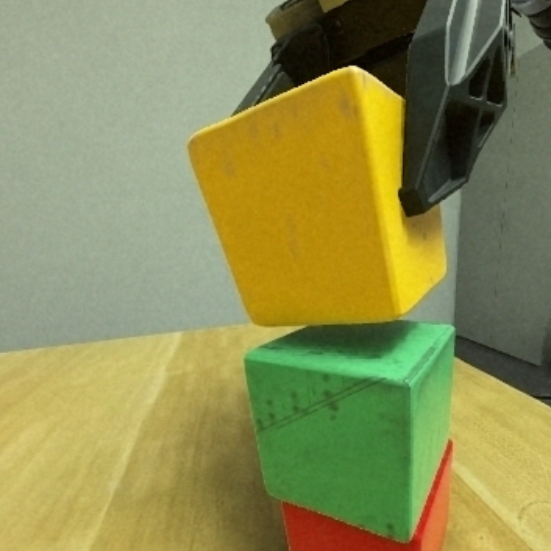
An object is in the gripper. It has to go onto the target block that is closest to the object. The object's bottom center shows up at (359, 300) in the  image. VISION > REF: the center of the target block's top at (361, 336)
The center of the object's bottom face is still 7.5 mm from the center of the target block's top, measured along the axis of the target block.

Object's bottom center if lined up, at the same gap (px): (360, 306)
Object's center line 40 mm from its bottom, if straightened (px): (351, 125)
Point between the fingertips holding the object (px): (316, 225)

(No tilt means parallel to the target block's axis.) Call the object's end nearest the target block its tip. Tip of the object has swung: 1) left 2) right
2

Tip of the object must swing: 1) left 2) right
1
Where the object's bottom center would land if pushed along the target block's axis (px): (360, 326)

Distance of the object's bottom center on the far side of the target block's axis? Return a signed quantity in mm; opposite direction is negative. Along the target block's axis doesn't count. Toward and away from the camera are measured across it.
+8.6

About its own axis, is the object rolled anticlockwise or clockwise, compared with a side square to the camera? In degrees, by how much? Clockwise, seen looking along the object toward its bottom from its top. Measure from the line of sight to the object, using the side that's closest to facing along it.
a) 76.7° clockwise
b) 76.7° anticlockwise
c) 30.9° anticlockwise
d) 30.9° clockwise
d
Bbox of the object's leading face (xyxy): [249, 275, 449, 329]
